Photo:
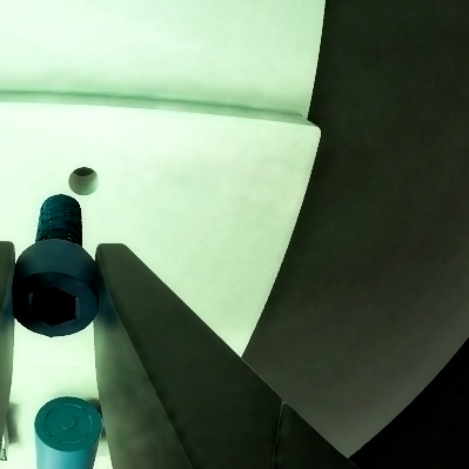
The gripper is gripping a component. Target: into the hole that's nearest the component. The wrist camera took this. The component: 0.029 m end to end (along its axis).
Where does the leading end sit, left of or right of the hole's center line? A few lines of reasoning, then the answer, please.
Leading end at (61, 210), hole at (84, 181)
Gap along the axis ≈ 35.0 mm
Pushed straight in, it lands at (64, 150)
Its miss has a component of 19.2 px left
Scale that way ≈ 3.5 px/mm
Offset = 19.2 / 3.5 = 5.5 mm
So: left
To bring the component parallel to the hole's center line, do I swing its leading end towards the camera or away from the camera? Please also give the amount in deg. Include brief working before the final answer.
If it were straight, the component would be seen about 29° from end-on
It's seen about 29° from end-on
Its tail end leans 29 - 29 = 0°
So: 0°
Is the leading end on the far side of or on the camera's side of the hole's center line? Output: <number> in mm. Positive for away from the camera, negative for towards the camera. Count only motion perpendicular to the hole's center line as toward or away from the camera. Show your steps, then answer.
Leading end at (61, 210), hole at (84, 181)
Gap along the axis ≈ 35.0 mm
Pushed straight in, it lands at (64, 150)
Its miss has a component of 31.0 px towards the camera
Scale that way ≈ 3.23 px/mm
Offset = 31.0 / 3.23 = 9.6 mm
So: -9.6
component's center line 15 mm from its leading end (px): (56, 254)
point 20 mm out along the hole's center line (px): (85, 215)
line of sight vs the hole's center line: 25°
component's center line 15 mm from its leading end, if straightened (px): (58, 254)
